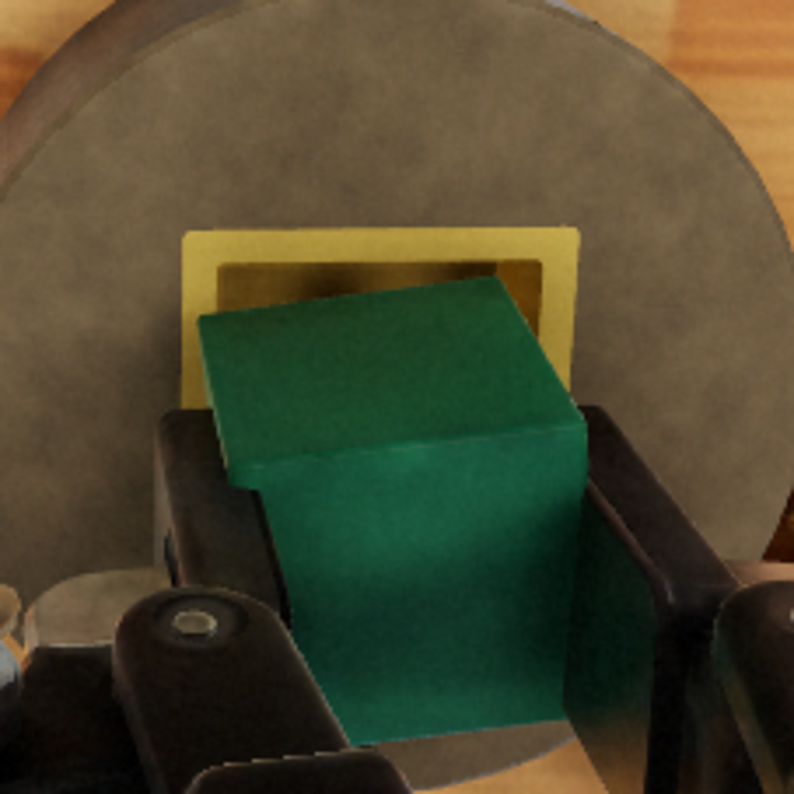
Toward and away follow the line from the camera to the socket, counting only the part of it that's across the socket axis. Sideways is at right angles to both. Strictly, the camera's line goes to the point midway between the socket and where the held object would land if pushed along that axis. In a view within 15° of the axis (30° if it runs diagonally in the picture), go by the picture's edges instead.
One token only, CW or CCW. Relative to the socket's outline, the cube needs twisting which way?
CW
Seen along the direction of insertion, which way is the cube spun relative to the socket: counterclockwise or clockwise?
It's spun counterclockwise.
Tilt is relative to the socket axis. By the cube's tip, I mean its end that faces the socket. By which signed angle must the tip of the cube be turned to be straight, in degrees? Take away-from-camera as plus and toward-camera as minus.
+5°
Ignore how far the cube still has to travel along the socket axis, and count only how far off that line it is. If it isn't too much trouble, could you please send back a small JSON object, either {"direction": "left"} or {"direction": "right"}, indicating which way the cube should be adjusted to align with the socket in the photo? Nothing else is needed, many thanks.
{"direction": "right"}
